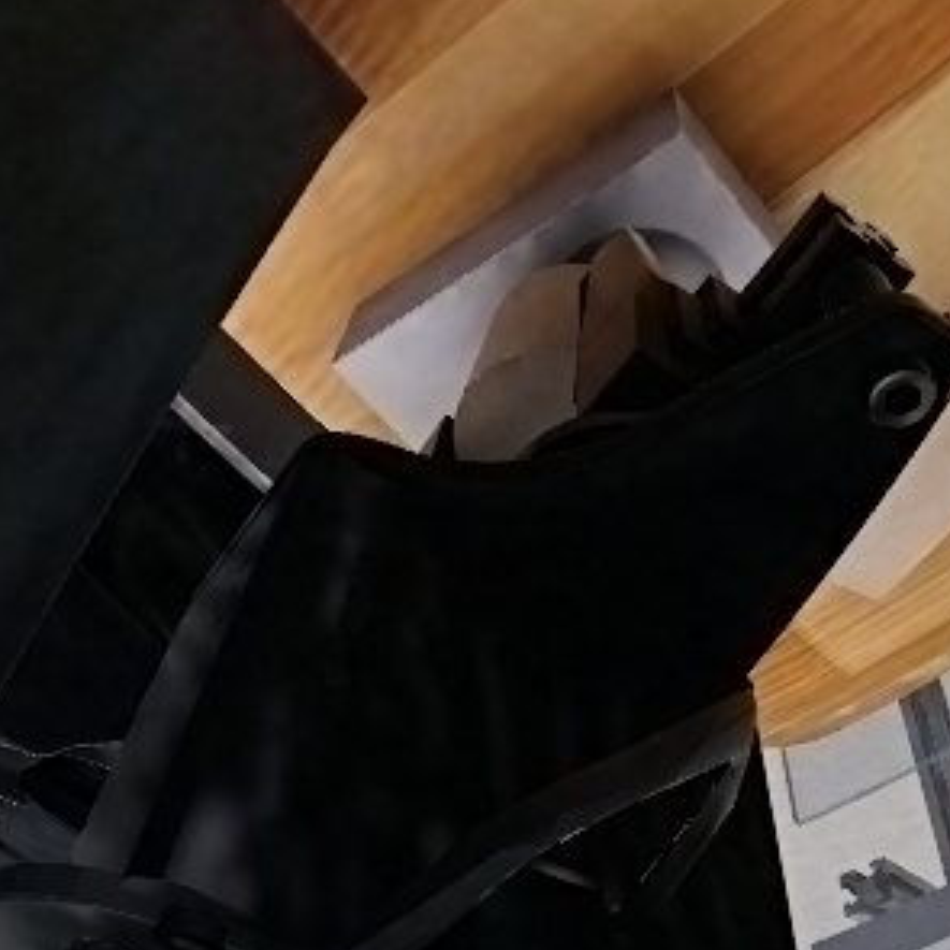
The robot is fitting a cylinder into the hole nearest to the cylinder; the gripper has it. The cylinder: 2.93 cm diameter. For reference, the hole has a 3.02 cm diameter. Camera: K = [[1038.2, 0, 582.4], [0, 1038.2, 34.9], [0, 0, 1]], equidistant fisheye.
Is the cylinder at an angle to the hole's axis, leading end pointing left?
no
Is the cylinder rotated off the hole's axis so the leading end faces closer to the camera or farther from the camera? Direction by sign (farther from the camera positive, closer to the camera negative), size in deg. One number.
7
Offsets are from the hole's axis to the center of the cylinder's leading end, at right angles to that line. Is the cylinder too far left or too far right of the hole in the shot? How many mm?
Left, 9.7 mm
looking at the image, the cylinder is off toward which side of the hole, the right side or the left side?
the left side
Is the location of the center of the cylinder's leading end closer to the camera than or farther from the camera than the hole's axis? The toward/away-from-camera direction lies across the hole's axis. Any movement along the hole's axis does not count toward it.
farther
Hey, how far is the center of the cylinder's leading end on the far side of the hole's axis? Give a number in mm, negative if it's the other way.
1.3
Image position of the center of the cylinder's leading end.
[579, 348]
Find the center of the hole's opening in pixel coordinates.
[639, 308]
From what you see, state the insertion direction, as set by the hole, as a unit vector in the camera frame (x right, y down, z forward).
[0.02, -0.26, 0.97]
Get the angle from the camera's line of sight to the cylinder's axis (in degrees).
26
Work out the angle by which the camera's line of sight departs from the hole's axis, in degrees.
30
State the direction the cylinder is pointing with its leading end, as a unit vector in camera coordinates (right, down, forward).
[0.07, -0.14, 0.99]
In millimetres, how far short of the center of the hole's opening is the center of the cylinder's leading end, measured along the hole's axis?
10.4 mm
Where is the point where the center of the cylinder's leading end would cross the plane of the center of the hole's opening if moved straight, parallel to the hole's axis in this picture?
[581, 315]
